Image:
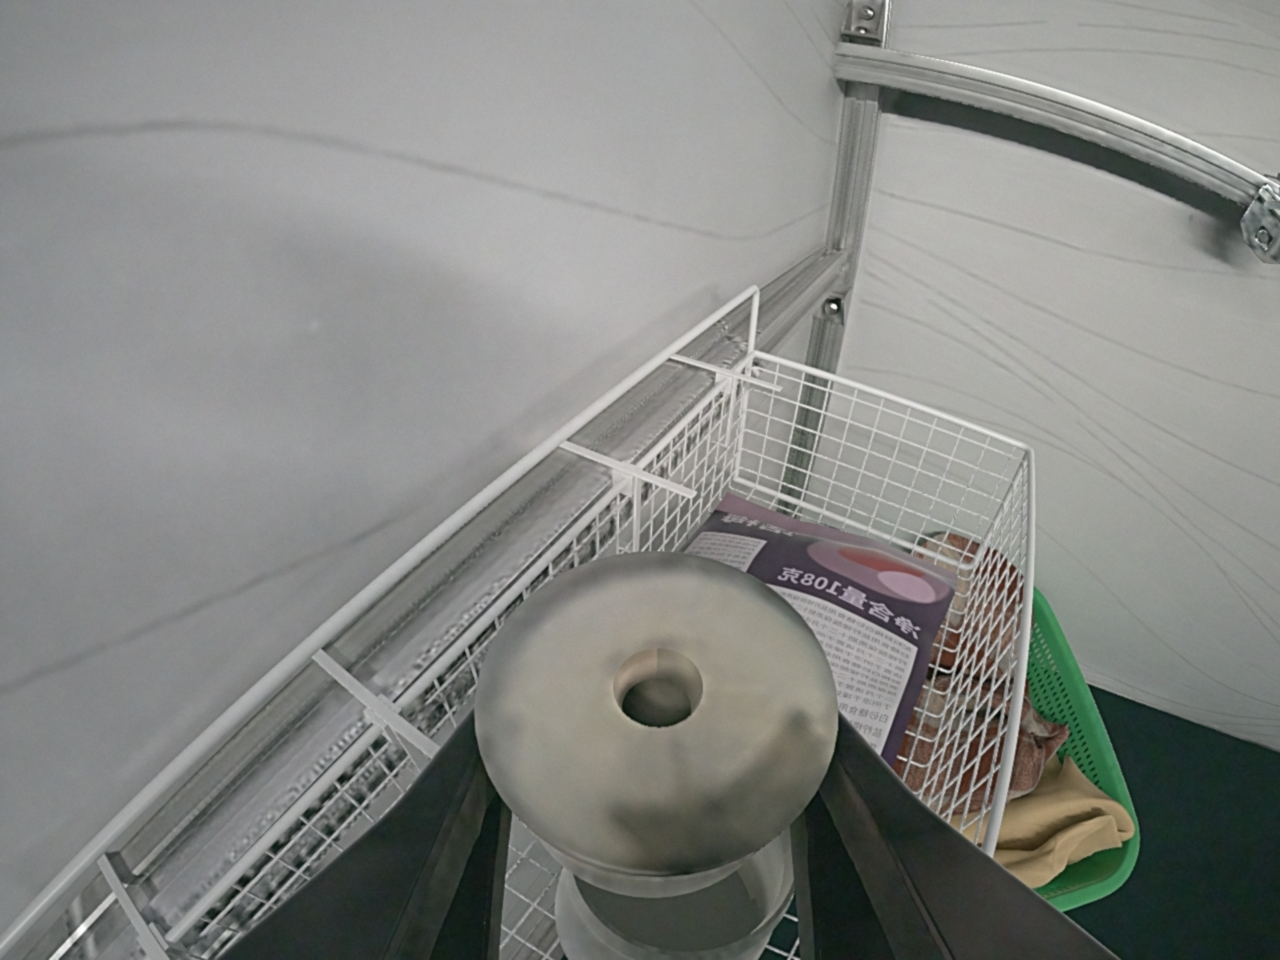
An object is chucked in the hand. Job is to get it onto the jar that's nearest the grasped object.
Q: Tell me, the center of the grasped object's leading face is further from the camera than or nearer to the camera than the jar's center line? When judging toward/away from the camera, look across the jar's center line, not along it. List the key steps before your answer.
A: Leading end at (652, 767), jar at (687, 845)
Gap along the axis ≈ 12.7 mm
Pushed straight on, it lands at (650, 791)
Its miss has a component of 47.0 px further from the camera
Scale that way ≈ 4.54 px/mm
Offset = 47.0 / 4.54 = 10.4 mm
Final answer: Further
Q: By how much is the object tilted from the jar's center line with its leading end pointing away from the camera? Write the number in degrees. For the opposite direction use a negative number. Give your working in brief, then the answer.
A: Leading end at (652, 767)
30 mm back along its center line: (656, 704)
If it were straight, that would be at (658, 685)
The difference has a component of 19.1 px nearer to the camera
At about 5.87 px/mm, that's 19.1 / 5.87 = 3.3 mm
Its upper end leans asin(3.3 / 30) = 6° that way, so its leading end points further from the camera
Final answer: +6
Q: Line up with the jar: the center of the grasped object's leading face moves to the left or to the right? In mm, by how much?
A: Right, 9.2 mm
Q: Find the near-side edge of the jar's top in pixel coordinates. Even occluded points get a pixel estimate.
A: (668, 957)
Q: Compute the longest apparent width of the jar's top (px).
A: 235 px
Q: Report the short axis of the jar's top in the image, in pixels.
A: 211 px
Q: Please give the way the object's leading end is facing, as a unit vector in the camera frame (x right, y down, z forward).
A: [0.00, 0.71, 0.70]
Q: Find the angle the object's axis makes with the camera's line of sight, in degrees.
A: 18°
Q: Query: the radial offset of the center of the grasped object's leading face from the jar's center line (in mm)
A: 13.9 mm
